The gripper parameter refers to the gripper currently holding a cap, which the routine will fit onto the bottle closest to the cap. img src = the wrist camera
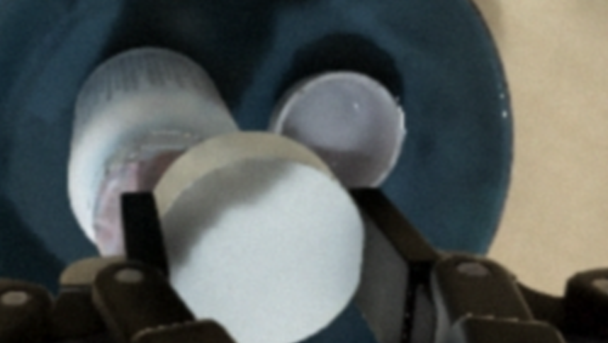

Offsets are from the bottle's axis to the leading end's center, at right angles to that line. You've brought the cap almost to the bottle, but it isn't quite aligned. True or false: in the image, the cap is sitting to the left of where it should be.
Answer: False
